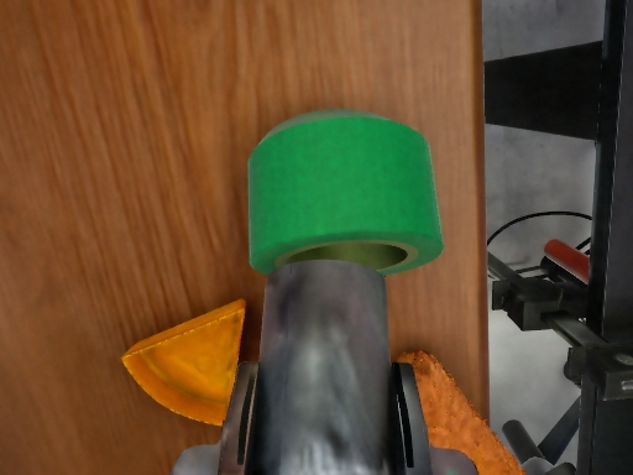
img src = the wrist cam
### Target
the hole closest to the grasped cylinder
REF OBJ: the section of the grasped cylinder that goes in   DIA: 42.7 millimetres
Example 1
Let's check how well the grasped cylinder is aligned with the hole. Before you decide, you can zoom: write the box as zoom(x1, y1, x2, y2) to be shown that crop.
zoom(80, 85, 470, 475)
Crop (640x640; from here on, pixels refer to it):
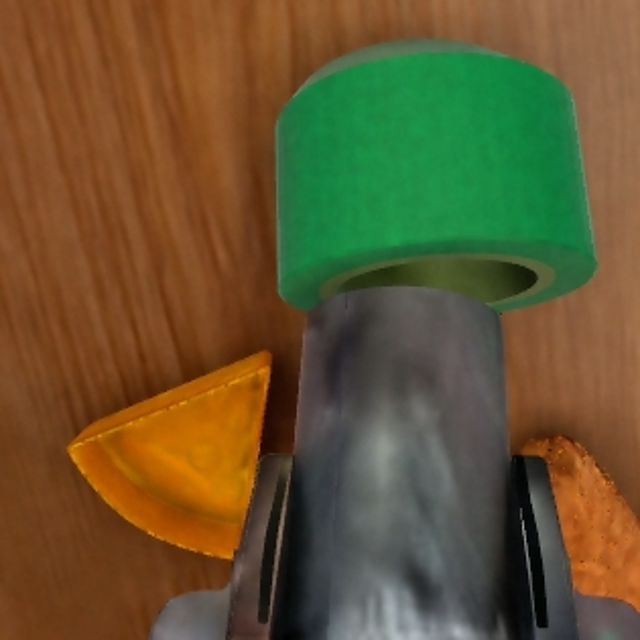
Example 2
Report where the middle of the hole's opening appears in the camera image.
[436, 288]
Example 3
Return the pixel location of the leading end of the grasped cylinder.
[403, 328]
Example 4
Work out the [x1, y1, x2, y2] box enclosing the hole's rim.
[337, 259, 537, 310]
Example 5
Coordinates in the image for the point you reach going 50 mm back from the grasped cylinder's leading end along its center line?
[399, 578]
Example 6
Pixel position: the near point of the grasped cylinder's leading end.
[399, 285]
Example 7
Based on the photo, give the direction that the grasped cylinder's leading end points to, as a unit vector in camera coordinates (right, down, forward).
[0.03, -0.88, 0.47]
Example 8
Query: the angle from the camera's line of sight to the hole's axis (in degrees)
76 degrees
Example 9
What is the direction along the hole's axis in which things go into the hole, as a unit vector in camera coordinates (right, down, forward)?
[-0.06, -0.95, 0.30]
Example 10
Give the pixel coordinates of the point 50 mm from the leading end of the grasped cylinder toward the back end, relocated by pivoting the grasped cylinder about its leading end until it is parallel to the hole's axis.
[419, 578]
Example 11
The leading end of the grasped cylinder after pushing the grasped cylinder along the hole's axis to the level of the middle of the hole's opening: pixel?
[400, 277]
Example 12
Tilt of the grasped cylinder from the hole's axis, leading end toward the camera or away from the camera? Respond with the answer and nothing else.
away
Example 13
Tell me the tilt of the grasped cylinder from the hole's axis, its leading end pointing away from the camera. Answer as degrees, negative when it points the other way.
11
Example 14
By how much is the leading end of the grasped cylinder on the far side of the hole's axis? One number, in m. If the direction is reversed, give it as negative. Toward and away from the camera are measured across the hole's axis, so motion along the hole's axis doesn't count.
-0.0116
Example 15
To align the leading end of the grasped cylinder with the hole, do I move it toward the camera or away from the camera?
away
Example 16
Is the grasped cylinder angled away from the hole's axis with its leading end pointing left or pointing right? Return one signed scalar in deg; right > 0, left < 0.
4
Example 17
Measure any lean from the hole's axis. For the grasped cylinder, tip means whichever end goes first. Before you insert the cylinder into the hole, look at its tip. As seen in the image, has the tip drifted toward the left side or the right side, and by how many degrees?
The right side, 4 degrees
